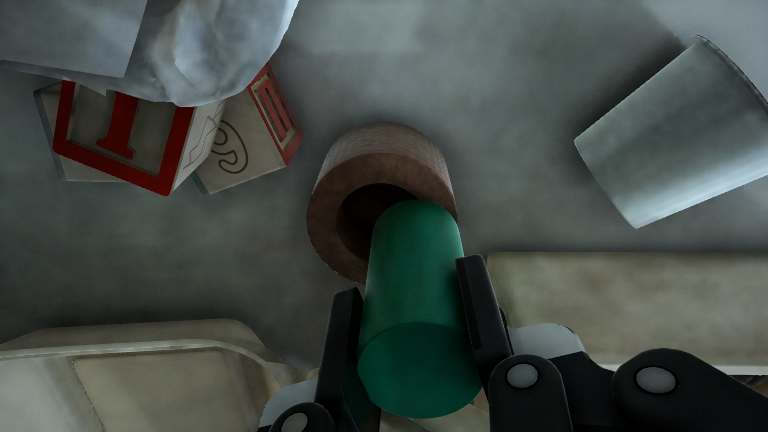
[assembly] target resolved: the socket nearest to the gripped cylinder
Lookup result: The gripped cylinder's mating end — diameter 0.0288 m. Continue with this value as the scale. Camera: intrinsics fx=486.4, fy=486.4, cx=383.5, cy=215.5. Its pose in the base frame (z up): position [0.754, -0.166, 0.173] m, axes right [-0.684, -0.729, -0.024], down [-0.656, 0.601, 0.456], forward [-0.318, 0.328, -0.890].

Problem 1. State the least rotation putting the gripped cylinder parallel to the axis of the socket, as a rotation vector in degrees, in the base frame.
[0, 0, 0]
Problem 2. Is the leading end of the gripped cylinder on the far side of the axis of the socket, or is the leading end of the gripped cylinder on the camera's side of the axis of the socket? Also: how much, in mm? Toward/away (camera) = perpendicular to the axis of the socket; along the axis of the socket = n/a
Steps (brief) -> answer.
Leading end at (415, 238), socket at (382, 225)
Gap along the axis ≈ 0.4 mm
Pushed straight in, it lands at (415, 237)
Its miss has a component of 12.6 px away from the camera
Scale that way ≈ 2.69 px/mm
Offset = 12.6 / 2.69 = 4.7 mm
Final answer: Far side, 4.7 mm
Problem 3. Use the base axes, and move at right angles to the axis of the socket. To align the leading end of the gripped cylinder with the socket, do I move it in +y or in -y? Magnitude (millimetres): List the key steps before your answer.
Move right ≈ -10.9 mm, along [-0.67, -0.74, 0.00]
Move away from the camera ≈ -4.7 mm, along [-0.74, 0.67, 0.00]
y: -10.9 × -0.74 + -4.7 × 0.67 = 4.9 mm
Final answer: +y, 4.9 mm
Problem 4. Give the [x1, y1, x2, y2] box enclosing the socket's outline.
[336, 183, 428, 264]
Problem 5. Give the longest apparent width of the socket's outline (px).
92 px
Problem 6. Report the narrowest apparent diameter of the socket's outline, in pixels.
80 px
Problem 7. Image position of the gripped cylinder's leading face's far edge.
(415, 274)
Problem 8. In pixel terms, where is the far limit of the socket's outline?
(383, 264)
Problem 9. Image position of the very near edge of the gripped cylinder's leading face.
(416, 198)
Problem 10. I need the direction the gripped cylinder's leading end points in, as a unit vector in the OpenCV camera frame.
[0.03, -0.46, 0.89]
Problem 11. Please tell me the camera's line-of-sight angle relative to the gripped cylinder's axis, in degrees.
30 degrees
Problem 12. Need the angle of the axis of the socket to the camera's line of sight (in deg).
28 degrees
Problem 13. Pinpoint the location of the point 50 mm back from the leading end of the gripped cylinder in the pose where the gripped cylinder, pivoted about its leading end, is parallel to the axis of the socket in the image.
(423, 343)
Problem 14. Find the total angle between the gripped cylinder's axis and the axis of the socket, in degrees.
0 degrees
